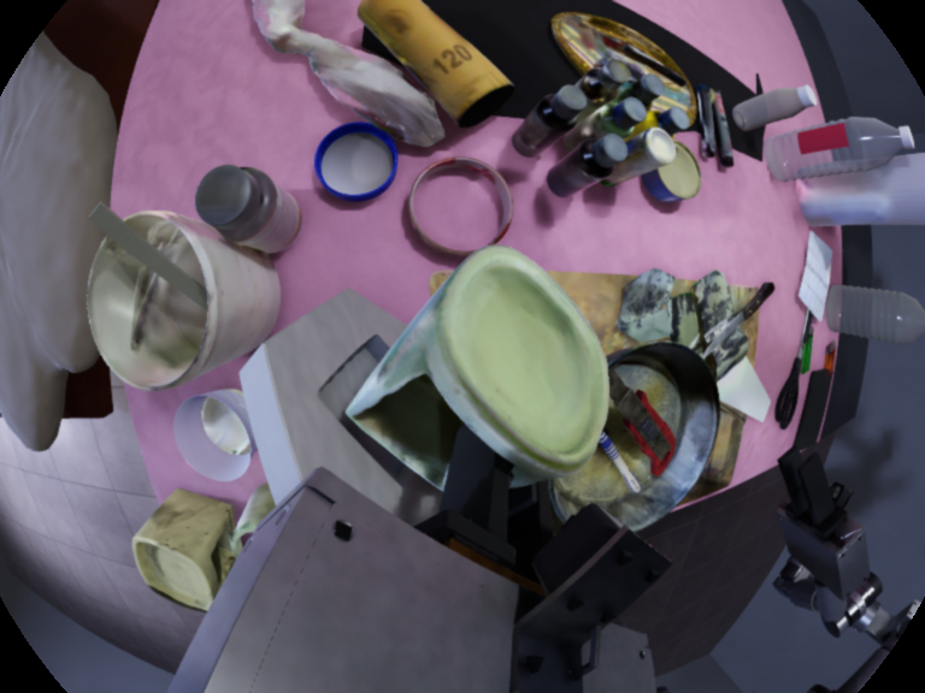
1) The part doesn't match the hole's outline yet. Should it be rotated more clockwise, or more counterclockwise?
It should be rotated more clockwise.
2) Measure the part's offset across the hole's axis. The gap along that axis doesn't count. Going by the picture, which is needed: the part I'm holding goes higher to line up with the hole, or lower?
higher
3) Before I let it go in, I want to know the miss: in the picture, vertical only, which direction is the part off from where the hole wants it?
Down
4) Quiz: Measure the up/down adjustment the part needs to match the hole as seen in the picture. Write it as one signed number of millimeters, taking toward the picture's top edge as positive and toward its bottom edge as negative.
+10.9 mm
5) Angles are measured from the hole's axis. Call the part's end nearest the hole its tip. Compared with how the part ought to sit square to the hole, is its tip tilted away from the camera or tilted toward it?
Away from the camera
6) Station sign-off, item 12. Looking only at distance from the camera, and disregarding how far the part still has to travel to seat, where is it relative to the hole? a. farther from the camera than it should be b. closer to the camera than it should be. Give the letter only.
b
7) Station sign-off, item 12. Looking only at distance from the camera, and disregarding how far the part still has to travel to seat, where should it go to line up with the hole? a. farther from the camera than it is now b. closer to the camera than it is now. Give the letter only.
a
